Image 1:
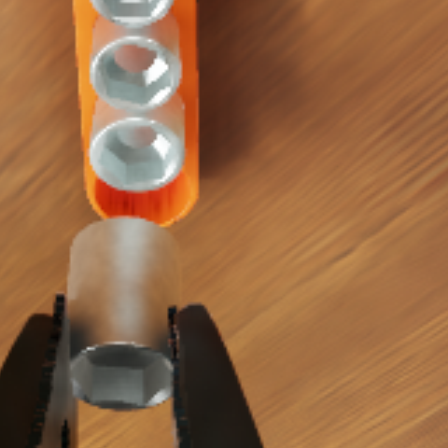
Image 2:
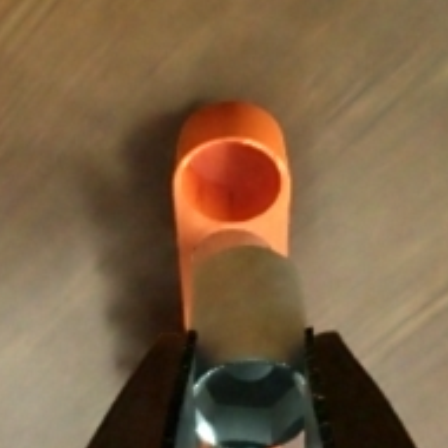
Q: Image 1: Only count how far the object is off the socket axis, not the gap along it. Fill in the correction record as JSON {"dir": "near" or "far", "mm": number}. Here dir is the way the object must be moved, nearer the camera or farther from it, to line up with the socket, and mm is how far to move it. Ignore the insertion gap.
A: {"dir": "far", "mm": 4.7}
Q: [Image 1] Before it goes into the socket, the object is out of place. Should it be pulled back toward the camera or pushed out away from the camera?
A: Pushed out
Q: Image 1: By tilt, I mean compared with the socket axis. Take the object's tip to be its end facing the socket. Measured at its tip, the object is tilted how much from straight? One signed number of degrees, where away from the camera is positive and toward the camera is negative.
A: -5°
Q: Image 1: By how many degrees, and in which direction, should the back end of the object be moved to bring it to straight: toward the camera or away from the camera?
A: 5°, toward the camera
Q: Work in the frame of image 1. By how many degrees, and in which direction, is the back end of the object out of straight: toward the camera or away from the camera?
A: 5°, away from the camera
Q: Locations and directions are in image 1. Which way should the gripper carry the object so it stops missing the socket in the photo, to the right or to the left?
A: It should carry it to the right.
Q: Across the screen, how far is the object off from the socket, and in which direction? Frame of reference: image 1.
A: 2.4 mm to the left
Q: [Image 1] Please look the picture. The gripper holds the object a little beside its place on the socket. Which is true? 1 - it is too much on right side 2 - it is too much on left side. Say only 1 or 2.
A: 2
